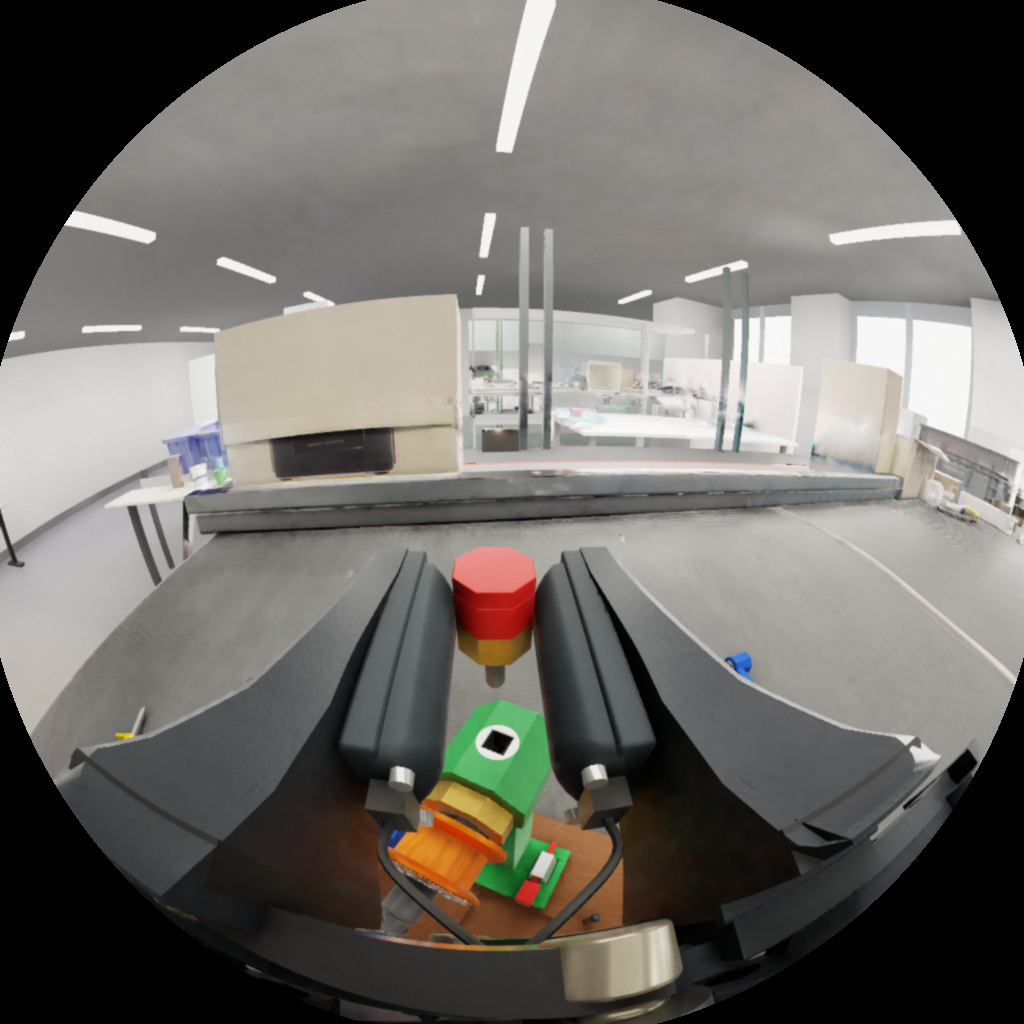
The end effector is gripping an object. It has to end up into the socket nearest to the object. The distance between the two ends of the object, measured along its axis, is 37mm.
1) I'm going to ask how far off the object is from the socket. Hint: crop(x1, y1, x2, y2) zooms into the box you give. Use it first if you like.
crop(380, 550, 630, 800)
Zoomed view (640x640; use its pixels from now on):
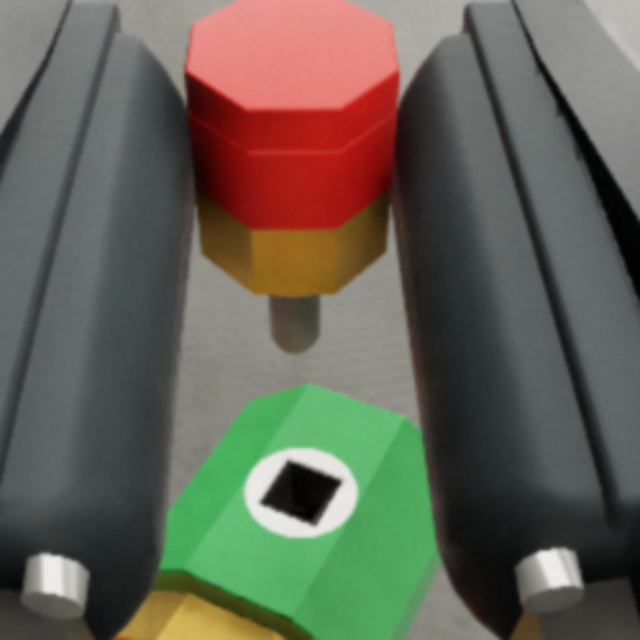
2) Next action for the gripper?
Swing the object's top 4° farther from the camera, pivoting on its leading end. Shift the object 2.9 mm closer to the camera. Then push it straight in.
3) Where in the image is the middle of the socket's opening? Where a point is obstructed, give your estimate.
(301, 491)
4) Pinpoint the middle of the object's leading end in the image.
(295, 342)
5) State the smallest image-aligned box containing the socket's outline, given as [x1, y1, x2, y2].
[262, 461, 339, 523]
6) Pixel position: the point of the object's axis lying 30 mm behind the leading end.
(292, 115)
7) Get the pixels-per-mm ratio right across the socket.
8.6
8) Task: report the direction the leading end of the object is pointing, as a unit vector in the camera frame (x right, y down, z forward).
[-0.02, 0.90, 0.43]
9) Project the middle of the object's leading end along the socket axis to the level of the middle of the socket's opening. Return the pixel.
(300, 471)
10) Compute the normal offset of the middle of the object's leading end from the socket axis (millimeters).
2.9 mm
